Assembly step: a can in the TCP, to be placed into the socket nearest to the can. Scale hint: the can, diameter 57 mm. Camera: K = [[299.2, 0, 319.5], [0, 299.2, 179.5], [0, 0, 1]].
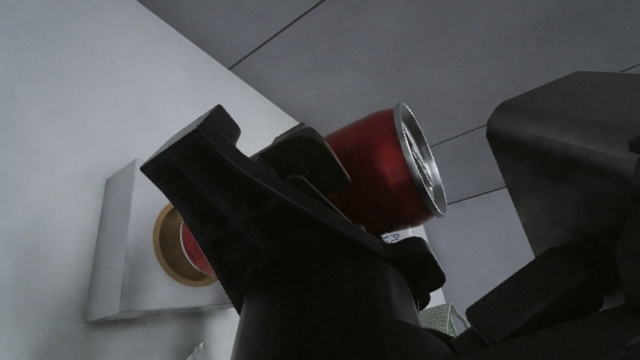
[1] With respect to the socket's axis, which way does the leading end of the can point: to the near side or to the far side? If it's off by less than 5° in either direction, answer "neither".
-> neither

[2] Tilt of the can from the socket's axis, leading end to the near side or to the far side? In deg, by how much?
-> 0°

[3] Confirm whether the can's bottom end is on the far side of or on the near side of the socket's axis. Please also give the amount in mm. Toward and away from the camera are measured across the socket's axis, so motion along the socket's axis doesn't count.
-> near side, 6.2 mm

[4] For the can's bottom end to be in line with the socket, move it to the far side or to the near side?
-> far side

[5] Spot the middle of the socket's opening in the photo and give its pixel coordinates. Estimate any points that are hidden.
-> (198,239)

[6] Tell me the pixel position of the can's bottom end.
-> (212,237)

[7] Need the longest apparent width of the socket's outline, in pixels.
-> 80 px

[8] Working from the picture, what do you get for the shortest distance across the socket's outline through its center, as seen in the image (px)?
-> 69 px

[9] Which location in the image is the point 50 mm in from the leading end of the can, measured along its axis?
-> (267,217)

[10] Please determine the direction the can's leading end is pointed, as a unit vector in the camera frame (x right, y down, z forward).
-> [-0.82, 0.33, 0.46]

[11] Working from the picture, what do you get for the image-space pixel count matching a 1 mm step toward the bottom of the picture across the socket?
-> 1.4

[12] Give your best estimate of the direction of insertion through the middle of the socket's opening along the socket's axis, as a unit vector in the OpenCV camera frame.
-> [-0.82, 0.35, 0.46]

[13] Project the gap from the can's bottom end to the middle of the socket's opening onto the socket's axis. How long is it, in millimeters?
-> 22.2 mm

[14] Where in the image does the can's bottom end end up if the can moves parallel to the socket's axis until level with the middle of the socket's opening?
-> (192,245)

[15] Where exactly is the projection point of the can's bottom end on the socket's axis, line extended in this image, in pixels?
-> (218,231)

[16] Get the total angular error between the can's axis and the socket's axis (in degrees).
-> 1°
